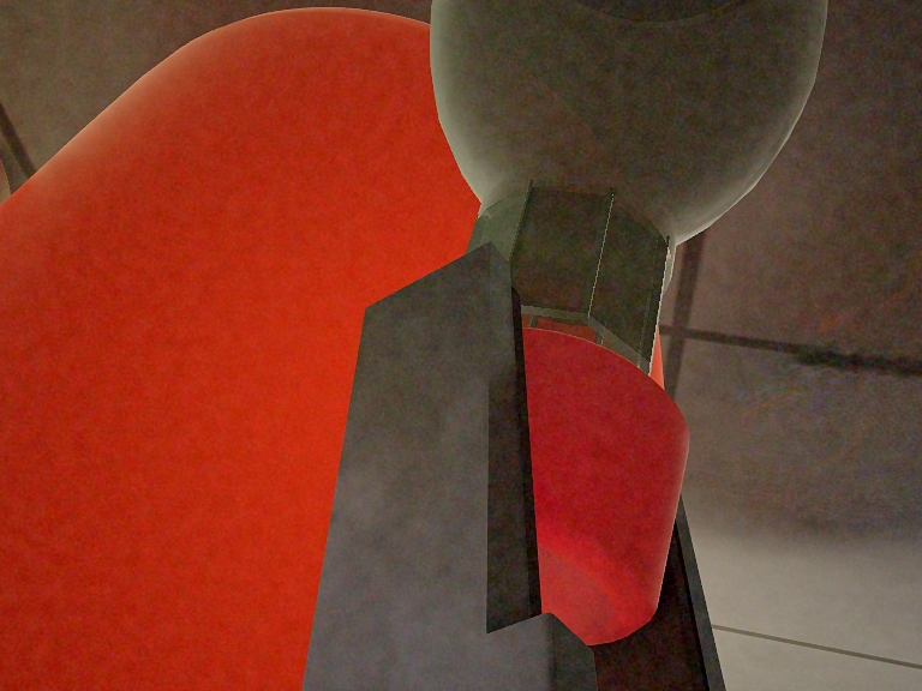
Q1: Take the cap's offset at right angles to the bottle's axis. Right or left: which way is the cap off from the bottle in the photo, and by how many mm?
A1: Right, 2 mm

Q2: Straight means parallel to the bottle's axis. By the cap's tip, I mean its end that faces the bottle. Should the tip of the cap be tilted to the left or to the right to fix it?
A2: The tip should be tilted to the left.

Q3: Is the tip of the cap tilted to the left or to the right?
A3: The tip is tilted to the right.

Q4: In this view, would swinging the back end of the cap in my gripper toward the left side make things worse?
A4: Yes
